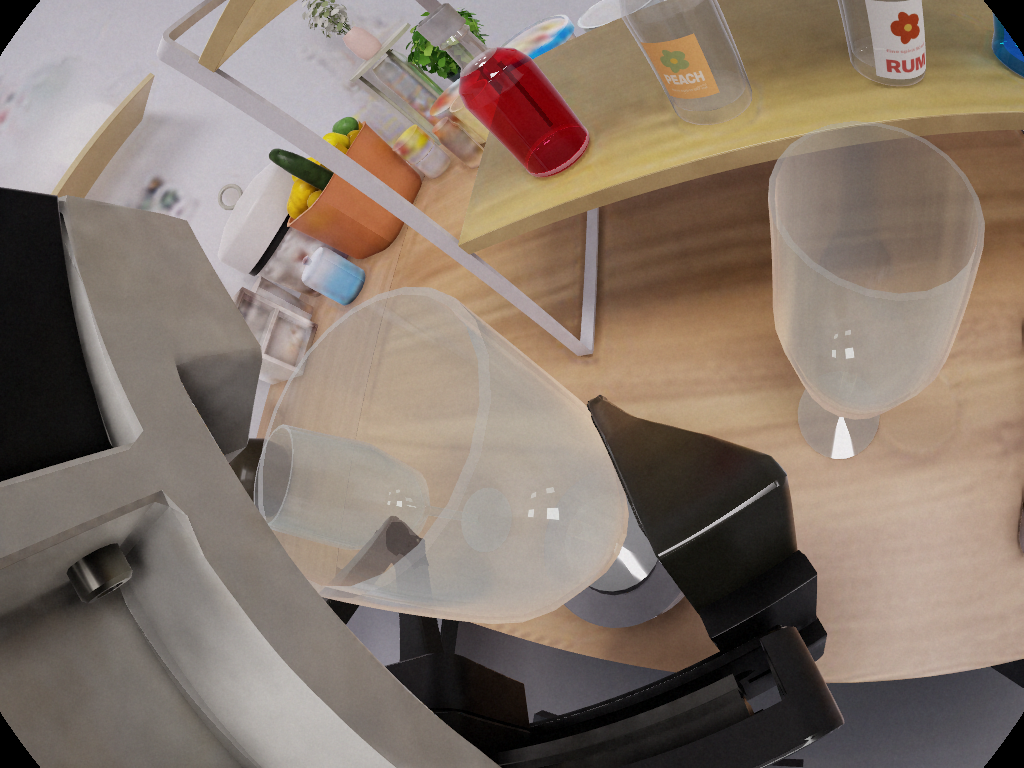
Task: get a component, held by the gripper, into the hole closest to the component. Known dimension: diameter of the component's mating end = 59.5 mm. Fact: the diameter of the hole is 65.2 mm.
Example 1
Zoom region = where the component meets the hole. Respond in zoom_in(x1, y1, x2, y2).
zoom_in(150, 138, 780, 768)
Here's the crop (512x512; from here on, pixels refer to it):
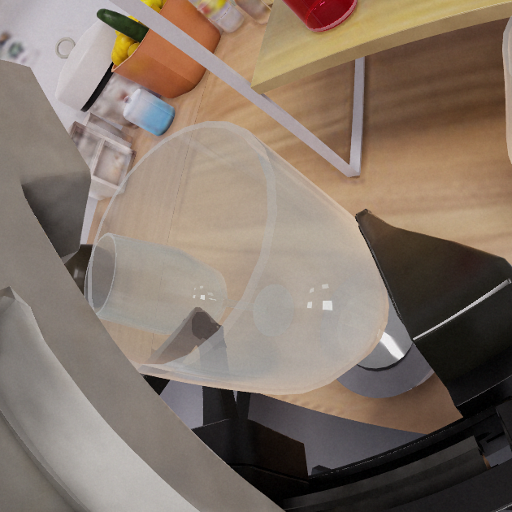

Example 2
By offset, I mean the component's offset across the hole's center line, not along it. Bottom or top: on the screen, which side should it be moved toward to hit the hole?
bottom

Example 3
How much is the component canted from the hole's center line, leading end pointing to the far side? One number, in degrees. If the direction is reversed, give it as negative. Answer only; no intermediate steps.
9

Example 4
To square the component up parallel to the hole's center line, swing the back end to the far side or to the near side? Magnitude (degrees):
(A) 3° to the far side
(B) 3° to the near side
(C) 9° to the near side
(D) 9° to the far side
D

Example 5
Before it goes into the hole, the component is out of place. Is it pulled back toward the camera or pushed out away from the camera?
Pulled back

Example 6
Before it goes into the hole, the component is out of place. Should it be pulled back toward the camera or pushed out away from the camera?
Pushed out
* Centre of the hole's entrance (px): (376, 332)
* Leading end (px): (375, 328)
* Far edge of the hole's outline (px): (341, 330)
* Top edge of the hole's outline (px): (378, 292)
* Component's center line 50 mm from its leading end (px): (355, 320)
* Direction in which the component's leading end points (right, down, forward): [0.45, 0.43, 0.78]
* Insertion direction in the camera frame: [0.60, 0.34, 0.72]
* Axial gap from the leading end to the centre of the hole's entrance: 28 mm
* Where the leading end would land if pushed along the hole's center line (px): (389, 328)
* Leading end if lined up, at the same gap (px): (361, 331)
